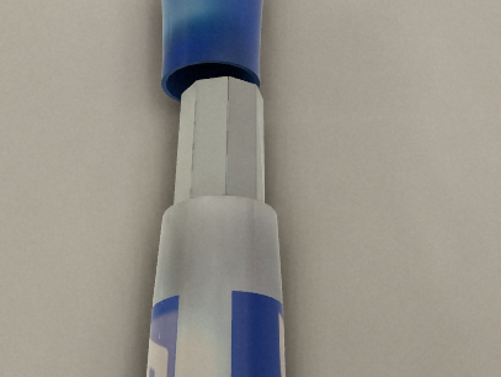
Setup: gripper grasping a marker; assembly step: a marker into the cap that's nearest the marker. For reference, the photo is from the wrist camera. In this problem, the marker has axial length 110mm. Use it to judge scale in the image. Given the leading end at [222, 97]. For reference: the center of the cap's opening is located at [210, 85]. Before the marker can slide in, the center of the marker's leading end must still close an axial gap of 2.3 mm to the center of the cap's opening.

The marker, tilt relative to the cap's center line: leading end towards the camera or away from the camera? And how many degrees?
Away, 2 deg

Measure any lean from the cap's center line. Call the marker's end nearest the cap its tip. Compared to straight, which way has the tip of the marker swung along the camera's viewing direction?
Away from the camera

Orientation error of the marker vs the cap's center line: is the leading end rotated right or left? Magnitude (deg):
Right, 1 deg
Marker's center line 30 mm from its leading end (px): [217, 304]
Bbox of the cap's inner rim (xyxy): [166, 63, 255, 104]
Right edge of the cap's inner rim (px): [255, 84]
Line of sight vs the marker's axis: 61 deg
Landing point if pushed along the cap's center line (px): [222, 83]
